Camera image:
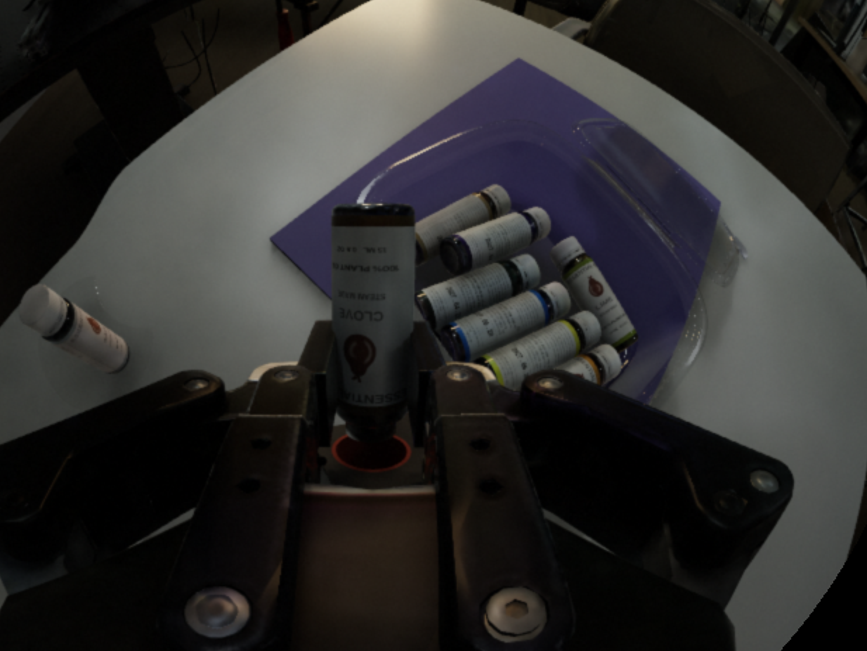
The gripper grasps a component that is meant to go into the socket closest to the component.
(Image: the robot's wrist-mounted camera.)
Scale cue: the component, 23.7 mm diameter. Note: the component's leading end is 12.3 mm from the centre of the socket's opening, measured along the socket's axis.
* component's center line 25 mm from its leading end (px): (372, 357)
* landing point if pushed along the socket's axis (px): (369, 461)
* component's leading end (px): (370, 430)
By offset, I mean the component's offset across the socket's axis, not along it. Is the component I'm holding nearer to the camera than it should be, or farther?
It's nearer than it should be.
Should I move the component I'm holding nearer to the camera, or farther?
I should move it farther.
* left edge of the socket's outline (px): (336, 447)
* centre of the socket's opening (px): (371, 449)
